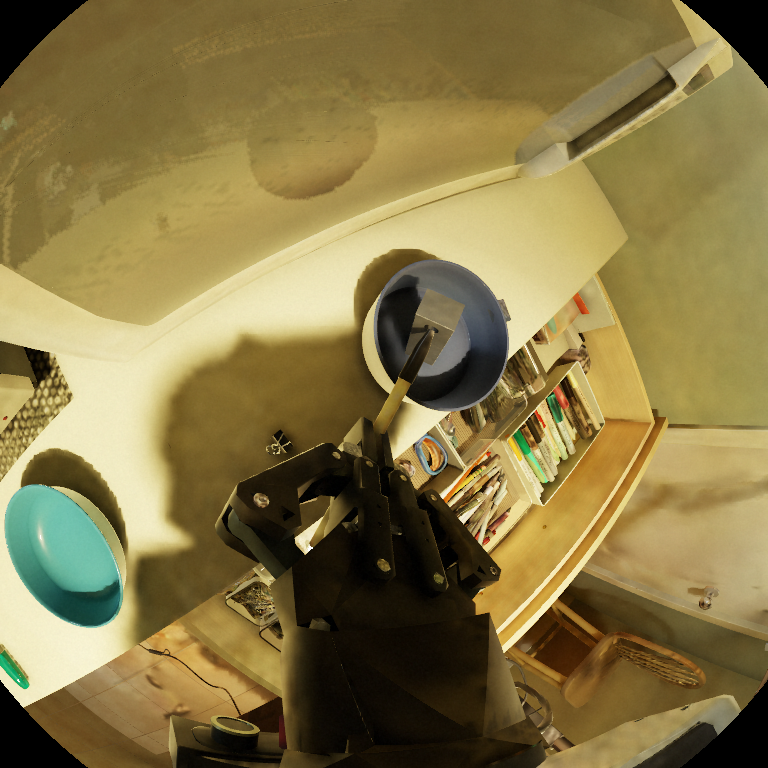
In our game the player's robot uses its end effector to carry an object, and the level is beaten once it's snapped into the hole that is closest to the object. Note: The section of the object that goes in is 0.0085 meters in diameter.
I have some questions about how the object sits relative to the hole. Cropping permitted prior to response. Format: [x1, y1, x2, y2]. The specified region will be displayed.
[380, 290, 480, 390]
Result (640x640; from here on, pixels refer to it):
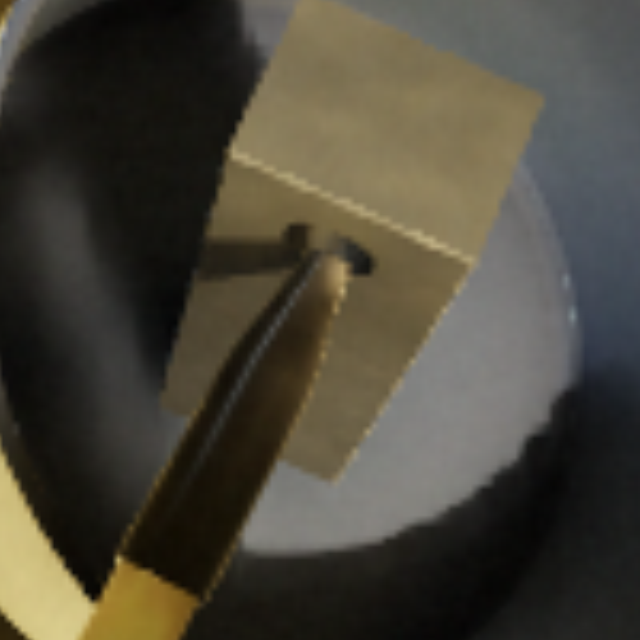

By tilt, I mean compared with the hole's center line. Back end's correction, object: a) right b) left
a

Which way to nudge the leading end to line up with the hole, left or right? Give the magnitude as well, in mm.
0.4 mm left

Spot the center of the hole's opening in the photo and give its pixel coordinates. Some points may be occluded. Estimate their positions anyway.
(329, 249)

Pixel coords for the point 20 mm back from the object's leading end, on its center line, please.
(231, 446)

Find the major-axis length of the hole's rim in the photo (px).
98

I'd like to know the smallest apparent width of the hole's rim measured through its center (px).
38

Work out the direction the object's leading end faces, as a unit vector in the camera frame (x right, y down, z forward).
[0.47, -0.88, 0.07]

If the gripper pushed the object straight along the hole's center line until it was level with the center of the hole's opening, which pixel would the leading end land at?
(336, 244)

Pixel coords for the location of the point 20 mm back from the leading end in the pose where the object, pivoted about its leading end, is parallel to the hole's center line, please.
(245, 447)
